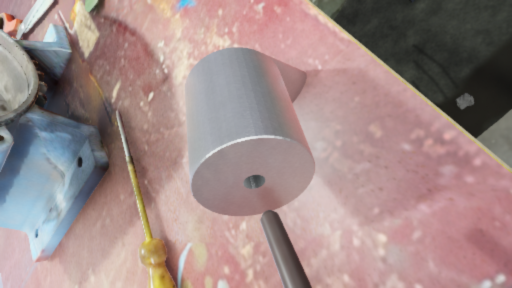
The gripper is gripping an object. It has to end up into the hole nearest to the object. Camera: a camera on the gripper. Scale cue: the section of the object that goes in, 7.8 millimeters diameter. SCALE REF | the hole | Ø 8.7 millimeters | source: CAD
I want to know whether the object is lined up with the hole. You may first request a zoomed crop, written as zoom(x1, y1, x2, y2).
zoom(150, 58, 380, 288)
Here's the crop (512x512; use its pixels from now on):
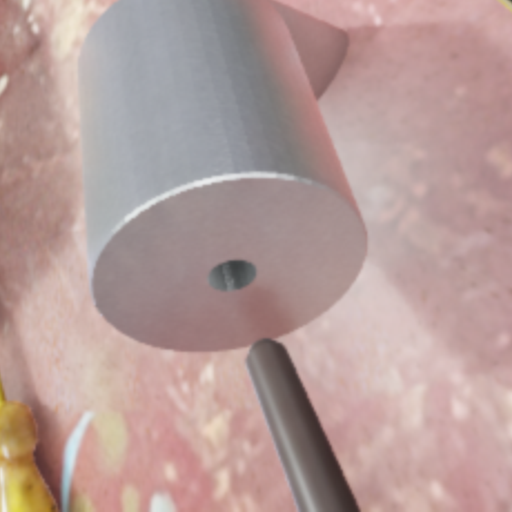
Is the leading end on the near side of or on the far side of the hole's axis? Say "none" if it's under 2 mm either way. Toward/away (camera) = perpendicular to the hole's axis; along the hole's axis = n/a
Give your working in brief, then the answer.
Leading end at (261, 346), hole at (232, 275)
Gap along the axis ≈ 17.8 mm
Pushed straight in, it lands at (240, 256)
Its miss has a component of 16.6 px to the near side
Scale that way ≈ 3.51 px/mm
Offset = 16.6 / 3.51 = 4.7 mm
=> Near side
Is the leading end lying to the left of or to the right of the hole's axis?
Right
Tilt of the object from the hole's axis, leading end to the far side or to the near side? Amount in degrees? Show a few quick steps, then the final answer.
If it were straight, the object would be seen about 59° from end-on
It's seen about 57° from end-on
Its rear end leans 59 - 57 = 2° to the near side, so its leading end points to the far side
=> 2° to the far side
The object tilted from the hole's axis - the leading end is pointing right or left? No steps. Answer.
Left
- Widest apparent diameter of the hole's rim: 50 px
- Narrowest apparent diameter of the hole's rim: 30 px
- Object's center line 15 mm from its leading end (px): (296, 431)
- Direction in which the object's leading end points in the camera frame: [-0.30, -0.65, 0.69]
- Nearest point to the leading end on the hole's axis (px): (251, 364)
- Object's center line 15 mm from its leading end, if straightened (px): (283, 437)
